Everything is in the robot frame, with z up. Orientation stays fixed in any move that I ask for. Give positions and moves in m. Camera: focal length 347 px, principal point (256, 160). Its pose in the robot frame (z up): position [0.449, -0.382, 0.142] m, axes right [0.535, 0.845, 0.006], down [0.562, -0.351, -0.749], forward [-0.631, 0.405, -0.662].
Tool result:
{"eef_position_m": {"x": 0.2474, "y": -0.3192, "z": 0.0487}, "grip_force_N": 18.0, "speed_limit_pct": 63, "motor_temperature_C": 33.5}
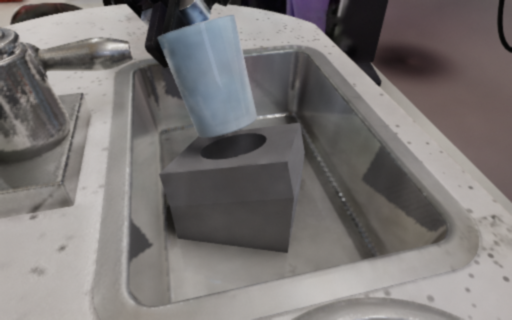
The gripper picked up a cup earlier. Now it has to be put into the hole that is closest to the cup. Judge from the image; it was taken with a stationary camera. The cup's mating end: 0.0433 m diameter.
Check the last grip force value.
18.0 N
